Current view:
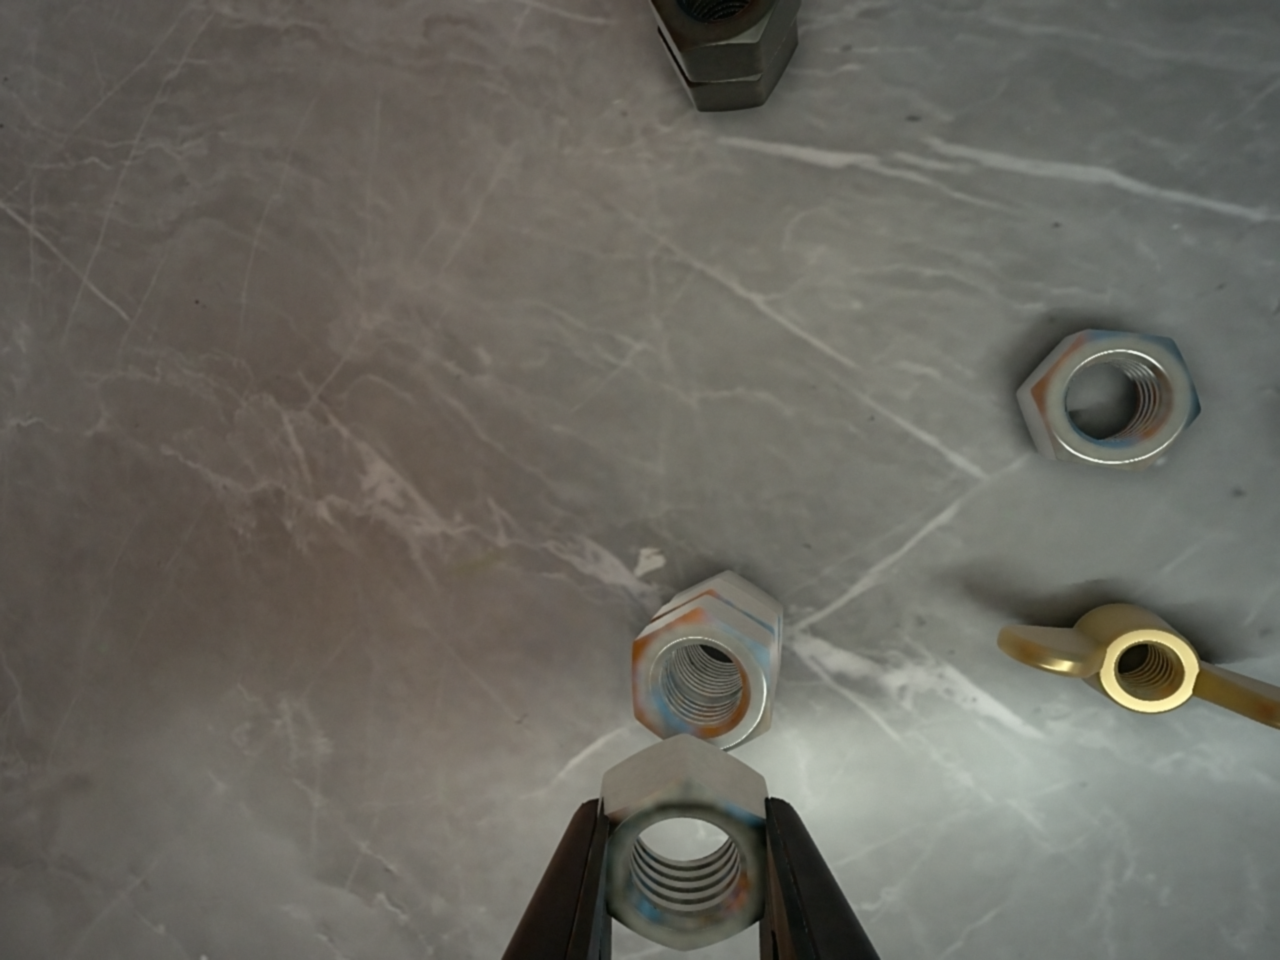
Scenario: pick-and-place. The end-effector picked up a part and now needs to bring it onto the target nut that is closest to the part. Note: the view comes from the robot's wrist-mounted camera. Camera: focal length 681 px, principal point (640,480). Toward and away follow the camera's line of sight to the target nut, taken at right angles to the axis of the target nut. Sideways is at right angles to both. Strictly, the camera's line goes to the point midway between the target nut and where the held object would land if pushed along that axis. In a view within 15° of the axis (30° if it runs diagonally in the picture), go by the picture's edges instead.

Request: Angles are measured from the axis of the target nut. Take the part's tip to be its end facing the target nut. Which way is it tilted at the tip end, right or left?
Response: left
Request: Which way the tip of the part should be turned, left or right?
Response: It should be turned to the right.
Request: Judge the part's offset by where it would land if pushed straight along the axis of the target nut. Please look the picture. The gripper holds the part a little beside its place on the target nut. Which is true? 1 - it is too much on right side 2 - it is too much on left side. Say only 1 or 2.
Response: 1
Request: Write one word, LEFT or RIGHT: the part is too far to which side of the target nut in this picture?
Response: RIGHT
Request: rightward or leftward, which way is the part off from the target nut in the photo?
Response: rightward
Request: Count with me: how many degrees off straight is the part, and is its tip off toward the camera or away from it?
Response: 2 degrees, toward the camera.
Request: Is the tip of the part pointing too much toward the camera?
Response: Yes
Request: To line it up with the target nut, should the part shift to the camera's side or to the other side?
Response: the camera's side
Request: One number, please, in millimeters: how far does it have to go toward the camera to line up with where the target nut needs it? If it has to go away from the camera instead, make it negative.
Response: +11.4 mm
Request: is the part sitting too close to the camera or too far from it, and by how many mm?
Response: too far from the camera, 11.4 mm
